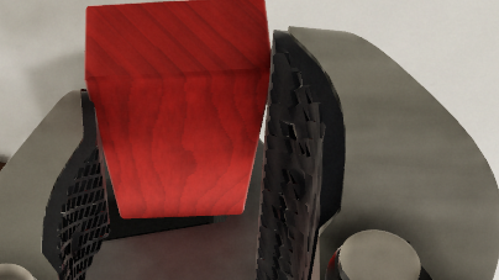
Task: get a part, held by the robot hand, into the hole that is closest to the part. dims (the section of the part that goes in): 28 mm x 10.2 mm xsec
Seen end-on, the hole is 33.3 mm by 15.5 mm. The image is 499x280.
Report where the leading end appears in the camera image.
(181, 207)
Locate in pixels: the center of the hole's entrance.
(151, 201)
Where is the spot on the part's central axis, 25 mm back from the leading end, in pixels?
(179, 159)
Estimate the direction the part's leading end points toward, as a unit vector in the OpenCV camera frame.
[0.08, 0.47, 0.88]
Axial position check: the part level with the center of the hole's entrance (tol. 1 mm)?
yes
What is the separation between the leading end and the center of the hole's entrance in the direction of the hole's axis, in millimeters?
0.6
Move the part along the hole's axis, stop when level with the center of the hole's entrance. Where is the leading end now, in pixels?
(181, 208)
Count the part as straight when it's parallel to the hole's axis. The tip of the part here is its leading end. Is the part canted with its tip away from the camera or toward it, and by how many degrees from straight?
Tip away from the camera, 2°
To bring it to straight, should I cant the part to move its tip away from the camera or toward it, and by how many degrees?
Tip toward the camera, 2°
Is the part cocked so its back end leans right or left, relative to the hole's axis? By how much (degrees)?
0°
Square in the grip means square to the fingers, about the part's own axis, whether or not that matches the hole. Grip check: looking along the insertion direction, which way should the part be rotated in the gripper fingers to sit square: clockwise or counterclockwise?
Clockwise
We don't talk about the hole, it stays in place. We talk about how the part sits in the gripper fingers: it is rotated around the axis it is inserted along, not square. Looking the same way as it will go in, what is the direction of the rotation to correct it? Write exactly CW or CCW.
CW
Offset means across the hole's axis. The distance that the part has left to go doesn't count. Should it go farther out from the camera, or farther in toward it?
Farther out from the camera, 2.2 mm.
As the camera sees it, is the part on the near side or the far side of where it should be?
the near side
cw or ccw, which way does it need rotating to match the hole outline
ccw
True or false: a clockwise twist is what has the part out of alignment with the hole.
True
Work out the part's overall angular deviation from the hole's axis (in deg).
2
